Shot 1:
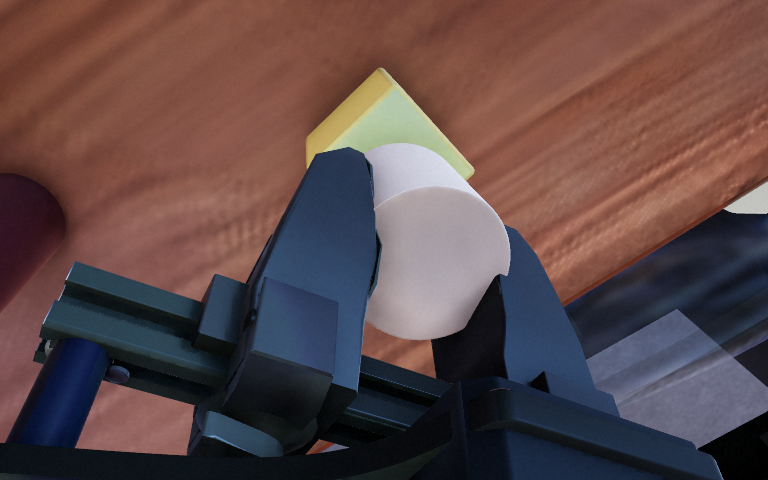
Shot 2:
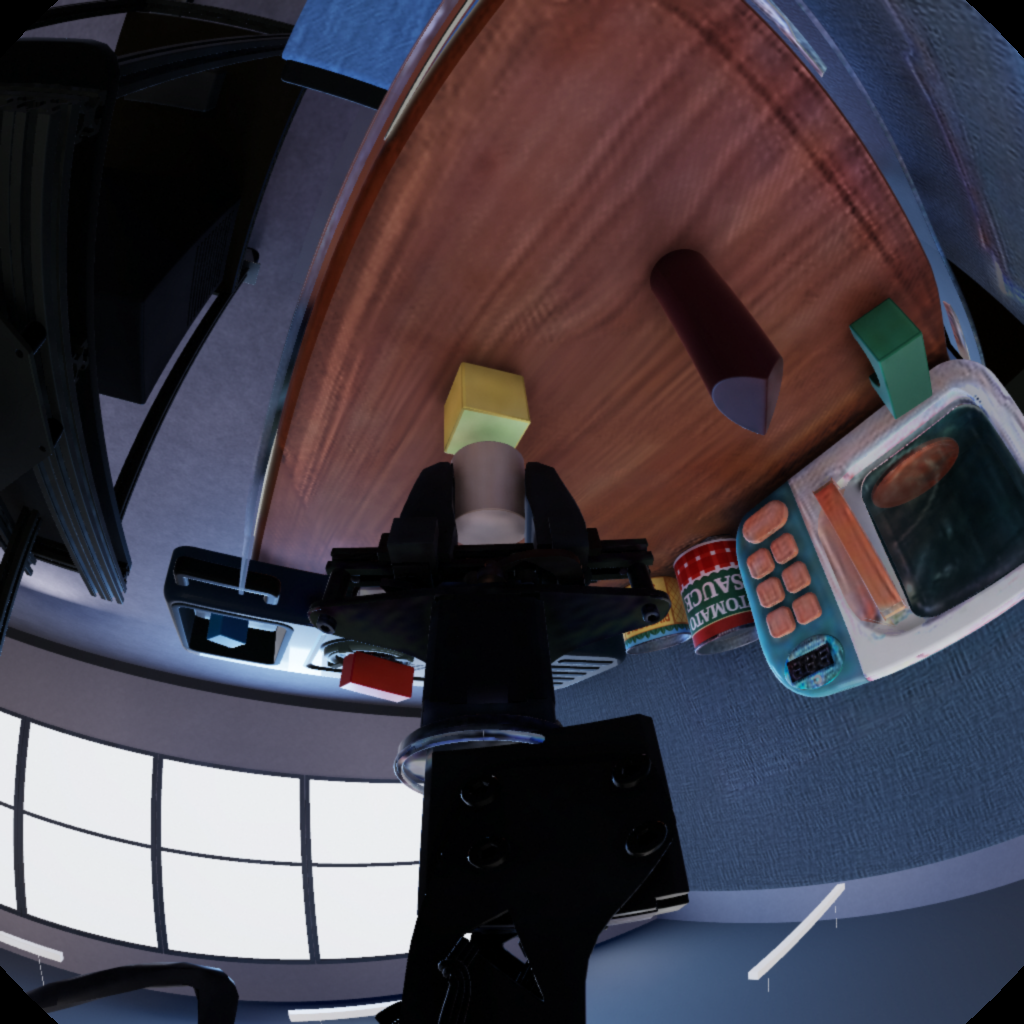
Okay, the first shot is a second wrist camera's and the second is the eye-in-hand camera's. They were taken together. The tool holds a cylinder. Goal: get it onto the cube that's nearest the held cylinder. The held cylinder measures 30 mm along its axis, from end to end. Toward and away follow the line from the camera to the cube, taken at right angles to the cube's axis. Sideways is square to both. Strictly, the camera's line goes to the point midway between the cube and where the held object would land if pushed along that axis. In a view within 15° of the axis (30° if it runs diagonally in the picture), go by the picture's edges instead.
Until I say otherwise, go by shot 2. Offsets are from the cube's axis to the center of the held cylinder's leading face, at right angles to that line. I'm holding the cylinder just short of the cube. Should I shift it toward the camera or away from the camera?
I should shift it away from the camera.
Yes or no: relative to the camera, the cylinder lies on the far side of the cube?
No
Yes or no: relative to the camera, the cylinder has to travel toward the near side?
No
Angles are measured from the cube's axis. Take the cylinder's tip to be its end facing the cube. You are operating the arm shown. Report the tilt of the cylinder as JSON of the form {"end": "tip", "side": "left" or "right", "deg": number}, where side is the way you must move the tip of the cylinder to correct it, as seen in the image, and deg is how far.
{"end": "tip", "side": "left", "deg": 2}
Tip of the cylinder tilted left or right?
Right
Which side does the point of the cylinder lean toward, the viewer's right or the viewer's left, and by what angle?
The viewer's right, 2°
